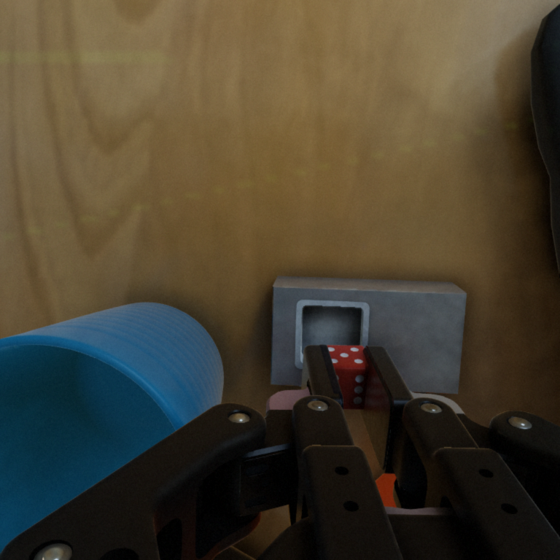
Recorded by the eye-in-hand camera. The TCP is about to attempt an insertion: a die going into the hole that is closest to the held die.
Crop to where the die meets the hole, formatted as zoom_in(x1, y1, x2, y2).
zoom_in(270, 240, 450, 420)
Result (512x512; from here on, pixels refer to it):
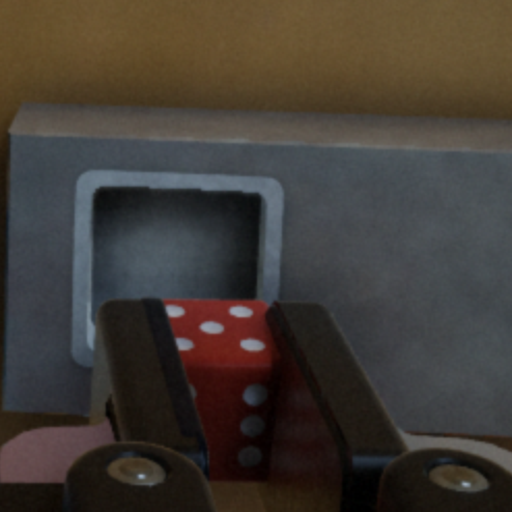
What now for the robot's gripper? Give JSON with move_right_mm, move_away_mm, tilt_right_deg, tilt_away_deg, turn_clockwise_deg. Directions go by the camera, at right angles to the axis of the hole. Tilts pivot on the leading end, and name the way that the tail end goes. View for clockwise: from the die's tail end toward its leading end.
{"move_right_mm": -2.0, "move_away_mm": -7.0, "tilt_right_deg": -5, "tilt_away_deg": -10, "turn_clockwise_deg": -1}
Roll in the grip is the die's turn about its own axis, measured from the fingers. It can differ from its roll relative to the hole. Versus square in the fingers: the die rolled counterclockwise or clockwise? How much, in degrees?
counterclockwise, 2°
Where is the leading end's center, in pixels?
(198, 354)
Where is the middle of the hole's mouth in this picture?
(175, 273)
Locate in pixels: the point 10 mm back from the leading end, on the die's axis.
(210, 399)
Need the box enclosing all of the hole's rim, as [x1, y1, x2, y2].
[86, 185, 267, 360]
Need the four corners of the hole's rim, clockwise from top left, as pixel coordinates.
(91, 185), (267, 192), (259, 360), (86, 352)
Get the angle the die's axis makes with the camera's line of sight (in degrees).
30°
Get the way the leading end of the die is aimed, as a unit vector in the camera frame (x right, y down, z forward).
[-0.03, -0.34, 0.94]
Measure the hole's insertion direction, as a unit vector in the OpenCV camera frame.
[0.08, -0.18, 0.98]
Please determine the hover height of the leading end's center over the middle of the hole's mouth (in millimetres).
10.1 mm
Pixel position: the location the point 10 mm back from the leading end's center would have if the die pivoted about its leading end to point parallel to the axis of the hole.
(200, 385)
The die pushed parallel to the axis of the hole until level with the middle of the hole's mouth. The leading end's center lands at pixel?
(195, 327)
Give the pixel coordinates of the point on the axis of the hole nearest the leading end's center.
(177, 298)
